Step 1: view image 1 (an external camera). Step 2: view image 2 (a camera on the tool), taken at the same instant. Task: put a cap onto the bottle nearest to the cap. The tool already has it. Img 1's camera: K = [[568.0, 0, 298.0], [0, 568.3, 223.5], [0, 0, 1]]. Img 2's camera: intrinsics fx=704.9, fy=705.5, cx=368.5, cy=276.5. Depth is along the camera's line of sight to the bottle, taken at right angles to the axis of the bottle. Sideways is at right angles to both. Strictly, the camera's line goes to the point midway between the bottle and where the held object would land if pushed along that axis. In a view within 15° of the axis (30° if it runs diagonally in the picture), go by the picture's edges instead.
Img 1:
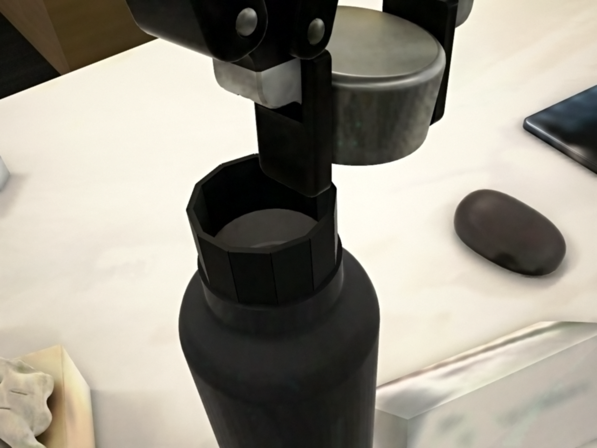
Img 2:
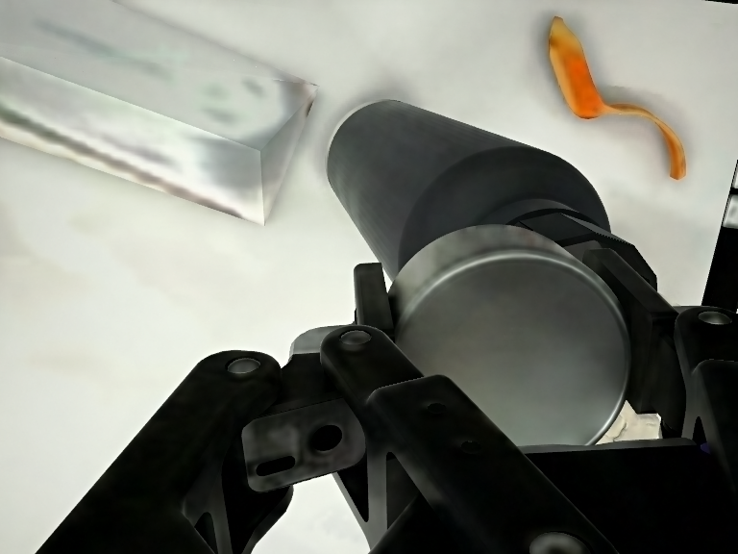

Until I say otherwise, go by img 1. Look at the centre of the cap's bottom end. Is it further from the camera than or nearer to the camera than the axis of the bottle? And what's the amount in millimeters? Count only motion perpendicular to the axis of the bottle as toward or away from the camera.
16.5 mm further
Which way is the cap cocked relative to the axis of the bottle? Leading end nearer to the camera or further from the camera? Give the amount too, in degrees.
3.6° nearer
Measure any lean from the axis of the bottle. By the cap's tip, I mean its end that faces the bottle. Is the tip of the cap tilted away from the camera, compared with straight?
No
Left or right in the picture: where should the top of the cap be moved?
Left
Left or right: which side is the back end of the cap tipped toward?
Right
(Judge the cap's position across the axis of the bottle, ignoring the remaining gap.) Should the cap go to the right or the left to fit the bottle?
It should go to the left.
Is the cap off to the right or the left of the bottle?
It's off to the right.
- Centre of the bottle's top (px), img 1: [261, 198]
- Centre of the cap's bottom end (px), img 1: [342, 116]
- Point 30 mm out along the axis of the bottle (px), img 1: [248, 110]
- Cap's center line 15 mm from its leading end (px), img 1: [349, 69]
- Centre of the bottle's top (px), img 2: [580, 315]
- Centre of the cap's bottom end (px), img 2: [488, 331]
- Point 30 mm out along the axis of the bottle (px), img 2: [643, 365]
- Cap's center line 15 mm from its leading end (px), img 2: [501, 355]
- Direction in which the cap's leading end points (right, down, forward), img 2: [-0.02, -0.26, 0.97]
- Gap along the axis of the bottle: 14.4 mm
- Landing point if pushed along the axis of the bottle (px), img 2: [468, 309]
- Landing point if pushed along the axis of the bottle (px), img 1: [342, 155]
